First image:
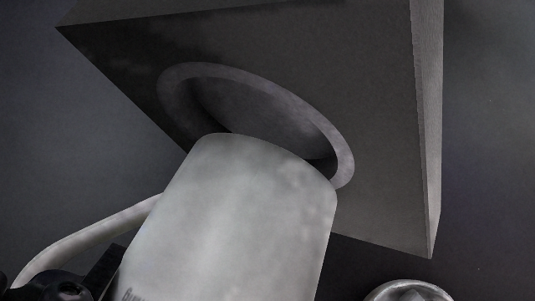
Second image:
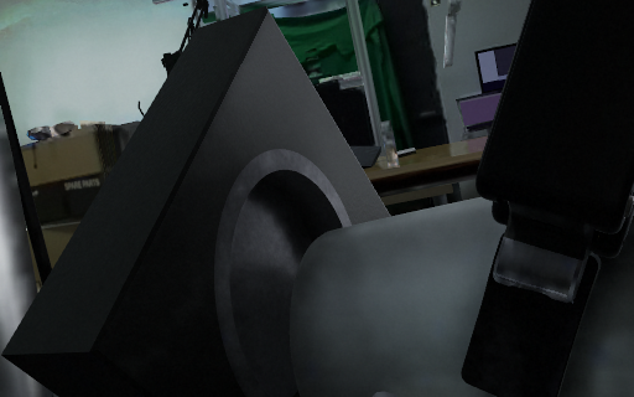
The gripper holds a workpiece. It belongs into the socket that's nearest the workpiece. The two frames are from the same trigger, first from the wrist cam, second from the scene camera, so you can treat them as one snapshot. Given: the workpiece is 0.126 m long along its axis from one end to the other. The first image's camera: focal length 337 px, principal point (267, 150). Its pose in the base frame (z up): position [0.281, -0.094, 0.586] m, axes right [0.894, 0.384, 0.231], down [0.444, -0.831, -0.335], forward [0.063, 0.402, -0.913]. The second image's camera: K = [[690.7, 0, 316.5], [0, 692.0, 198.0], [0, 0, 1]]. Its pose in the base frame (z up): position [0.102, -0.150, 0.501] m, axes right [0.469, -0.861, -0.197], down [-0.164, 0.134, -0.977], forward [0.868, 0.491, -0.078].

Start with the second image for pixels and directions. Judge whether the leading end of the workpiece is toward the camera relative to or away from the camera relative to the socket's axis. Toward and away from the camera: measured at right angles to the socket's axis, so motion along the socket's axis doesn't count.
away
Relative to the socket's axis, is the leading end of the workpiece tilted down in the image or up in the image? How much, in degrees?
1° down
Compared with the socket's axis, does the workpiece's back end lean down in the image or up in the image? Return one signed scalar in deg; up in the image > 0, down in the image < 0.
1
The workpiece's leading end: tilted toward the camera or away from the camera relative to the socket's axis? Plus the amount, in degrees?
1° toward
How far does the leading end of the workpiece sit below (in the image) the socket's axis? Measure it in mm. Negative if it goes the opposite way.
16.9
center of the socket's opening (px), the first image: (252, 140)
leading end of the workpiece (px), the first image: (266, 175)
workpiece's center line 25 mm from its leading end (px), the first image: (245, 224)
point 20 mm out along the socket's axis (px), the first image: (232, 182)
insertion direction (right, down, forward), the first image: [0.38, -0.83, 0.40]
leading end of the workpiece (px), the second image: (344, 338)
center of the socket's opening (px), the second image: (302, 287)
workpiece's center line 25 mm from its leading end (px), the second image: (415, 334)
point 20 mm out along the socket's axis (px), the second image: (360, 282)
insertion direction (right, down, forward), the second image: [-0.86, 0.13, 0.49]
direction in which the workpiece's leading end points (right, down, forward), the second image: [-0.87, 0.15, 0.47]
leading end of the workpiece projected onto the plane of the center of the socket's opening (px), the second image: (335, 339)
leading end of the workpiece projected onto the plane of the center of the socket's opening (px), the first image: (268, 168)
